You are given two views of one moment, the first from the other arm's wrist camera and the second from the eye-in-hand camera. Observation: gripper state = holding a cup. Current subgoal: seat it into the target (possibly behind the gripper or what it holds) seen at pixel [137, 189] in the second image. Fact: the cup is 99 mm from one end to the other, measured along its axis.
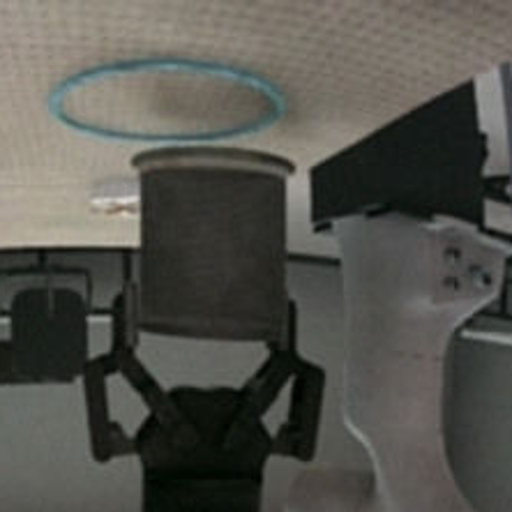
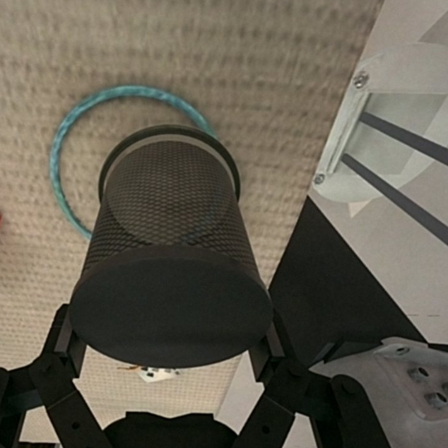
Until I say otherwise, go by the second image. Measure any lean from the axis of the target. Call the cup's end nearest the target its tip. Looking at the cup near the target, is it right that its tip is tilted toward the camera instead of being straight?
Yes

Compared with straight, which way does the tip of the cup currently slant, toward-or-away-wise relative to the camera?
Toward the camera

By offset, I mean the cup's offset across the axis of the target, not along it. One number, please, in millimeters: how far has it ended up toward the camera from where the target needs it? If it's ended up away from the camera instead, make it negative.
+12 mm

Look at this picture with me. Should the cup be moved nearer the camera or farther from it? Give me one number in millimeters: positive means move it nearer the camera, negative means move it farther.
-12 mm

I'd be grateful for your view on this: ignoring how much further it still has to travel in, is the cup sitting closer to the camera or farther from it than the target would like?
closer

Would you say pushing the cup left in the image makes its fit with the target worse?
No
